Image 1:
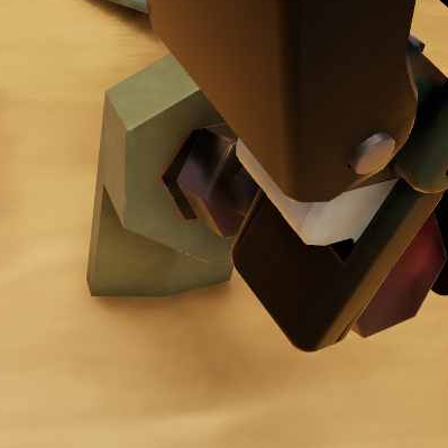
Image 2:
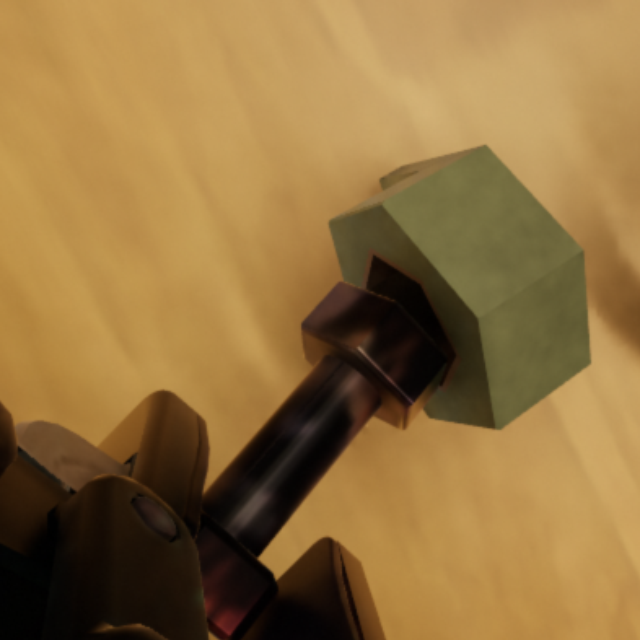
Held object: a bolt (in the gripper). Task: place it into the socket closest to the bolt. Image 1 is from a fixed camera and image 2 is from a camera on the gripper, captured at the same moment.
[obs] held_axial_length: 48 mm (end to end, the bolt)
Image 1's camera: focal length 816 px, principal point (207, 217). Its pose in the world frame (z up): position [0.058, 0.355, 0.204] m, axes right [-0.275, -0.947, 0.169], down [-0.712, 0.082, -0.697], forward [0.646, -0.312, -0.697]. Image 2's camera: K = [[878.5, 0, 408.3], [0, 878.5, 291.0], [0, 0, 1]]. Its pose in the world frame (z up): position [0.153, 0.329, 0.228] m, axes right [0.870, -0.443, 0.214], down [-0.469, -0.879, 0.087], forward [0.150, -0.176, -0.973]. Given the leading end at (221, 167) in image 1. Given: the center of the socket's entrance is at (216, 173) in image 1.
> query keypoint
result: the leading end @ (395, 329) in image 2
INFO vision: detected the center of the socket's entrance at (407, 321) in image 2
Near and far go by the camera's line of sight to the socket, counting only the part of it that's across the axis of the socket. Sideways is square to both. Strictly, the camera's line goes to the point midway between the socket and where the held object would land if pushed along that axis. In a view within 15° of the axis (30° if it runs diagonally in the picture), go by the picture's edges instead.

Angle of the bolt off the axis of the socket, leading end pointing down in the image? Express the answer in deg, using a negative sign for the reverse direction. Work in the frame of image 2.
-17
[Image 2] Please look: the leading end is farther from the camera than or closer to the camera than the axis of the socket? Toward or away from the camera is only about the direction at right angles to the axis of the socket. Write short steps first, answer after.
Image 2: leading end at (395, 329), socket at (407, 321)
Image 1: leading end at (221, 167), socket at (216, 173)
Let g be the gap along the axis, d the offset away from image 2's camera, and s the offset downward in image 2
s ≈ 0.0 mm
In image 2 it looks 2.3 mm out along the axis: 0.92 g + 0.39 d = 2.3
In image 1 it looks -0.6 mm out along the axis: 0.56 g + 0.76 d + 0.33 s = -0.6
Solving: g = 4.1 mm, d = -3.8 mm
Answer: closer
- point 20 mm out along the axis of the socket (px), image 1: (251, 223)
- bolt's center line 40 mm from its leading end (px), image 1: (364, 254)
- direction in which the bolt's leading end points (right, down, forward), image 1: [-0.57, -0.40, 0.72]
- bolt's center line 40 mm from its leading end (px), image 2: (213, 546)
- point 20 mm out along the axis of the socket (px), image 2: (301, 388)
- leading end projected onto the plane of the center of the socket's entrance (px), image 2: (416, 316)
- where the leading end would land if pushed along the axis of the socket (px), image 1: (214, 158)
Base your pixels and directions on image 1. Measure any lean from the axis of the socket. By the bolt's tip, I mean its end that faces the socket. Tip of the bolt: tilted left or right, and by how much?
Left by 15°
